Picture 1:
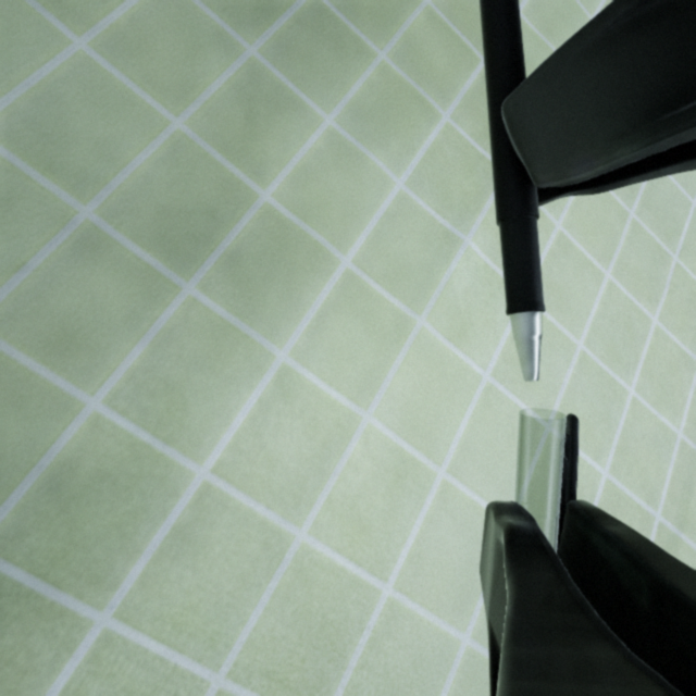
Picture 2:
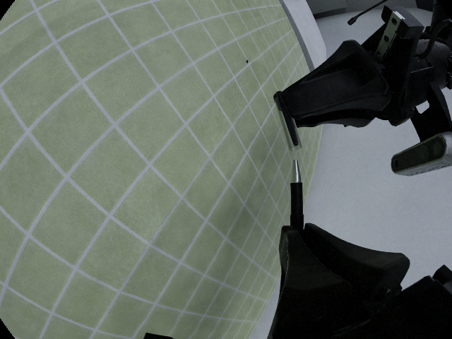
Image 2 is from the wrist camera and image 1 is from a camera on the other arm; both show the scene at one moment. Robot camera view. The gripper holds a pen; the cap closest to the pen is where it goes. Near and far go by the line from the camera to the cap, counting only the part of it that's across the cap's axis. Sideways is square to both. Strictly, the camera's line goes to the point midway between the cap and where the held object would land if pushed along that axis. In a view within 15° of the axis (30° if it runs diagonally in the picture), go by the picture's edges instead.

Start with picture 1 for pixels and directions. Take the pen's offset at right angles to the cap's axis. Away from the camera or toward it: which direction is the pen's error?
Away from the camera.
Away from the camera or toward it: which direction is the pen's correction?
Toward the camera.
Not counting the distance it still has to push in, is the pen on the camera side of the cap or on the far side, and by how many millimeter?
On the far side, 1 mm.
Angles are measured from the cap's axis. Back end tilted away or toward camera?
away
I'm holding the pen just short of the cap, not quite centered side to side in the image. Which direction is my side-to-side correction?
Rightward.
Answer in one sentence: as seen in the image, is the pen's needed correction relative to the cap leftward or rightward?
Its needed correction is rightward.
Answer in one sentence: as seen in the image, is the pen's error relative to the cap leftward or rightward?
Its error is leftward.
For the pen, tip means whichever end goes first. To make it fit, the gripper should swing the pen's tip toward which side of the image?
Left
